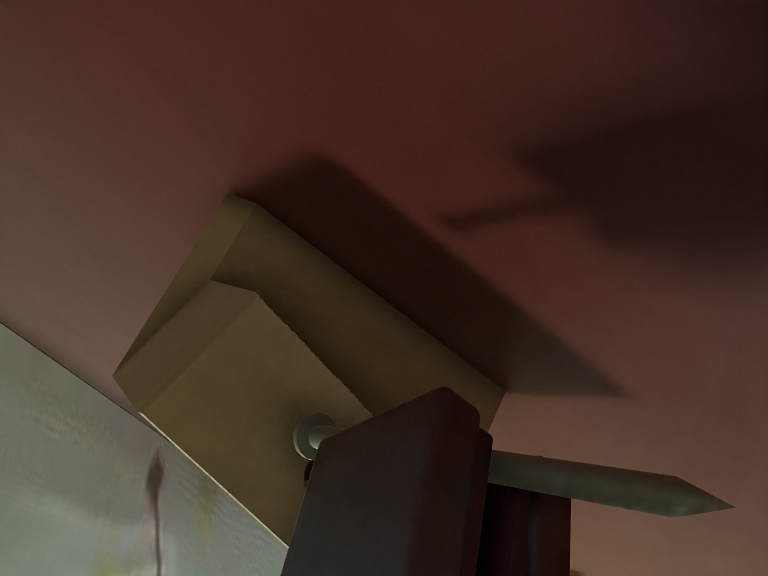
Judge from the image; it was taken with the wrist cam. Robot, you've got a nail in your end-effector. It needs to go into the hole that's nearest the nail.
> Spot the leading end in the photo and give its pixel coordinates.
(314,436)
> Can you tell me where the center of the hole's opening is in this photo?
(335,475)
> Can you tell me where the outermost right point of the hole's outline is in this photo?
(367,471)
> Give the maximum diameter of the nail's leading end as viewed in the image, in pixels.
47
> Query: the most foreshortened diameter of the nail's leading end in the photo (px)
40
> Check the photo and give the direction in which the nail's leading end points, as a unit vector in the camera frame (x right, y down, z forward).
[-0.54, 0.07, 0.84]
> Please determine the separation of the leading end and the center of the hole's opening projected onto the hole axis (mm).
5.0
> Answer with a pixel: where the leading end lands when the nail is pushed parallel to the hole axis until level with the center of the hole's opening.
(301,427)
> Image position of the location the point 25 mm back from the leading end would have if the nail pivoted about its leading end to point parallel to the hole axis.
(397,492)
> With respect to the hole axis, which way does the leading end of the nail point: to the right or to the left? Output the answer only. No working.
Left
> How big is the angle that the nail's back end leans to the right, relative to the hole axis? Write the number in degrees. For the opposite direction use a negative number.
+9
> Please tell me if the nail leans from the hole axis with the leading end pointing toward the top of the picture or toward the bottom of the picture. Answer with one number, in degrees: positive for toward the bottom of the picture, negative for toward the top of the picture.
+7
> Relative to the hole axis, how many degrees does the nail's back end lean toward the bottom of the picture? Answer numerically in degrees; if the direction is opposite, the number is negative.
-7
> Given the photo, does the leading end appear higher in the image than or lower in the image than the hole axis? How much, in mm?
7.0 mm higher
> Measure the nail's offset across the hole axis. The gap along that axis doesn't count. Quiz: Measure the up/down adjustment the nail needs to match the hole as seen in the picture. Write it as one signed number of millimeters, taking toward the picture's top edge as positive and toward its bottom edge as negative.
-7.0 mm
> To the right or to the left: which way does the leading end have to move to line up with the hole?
Right
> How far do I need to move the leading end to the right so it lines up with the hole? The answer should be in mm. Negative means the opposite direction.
+4.8
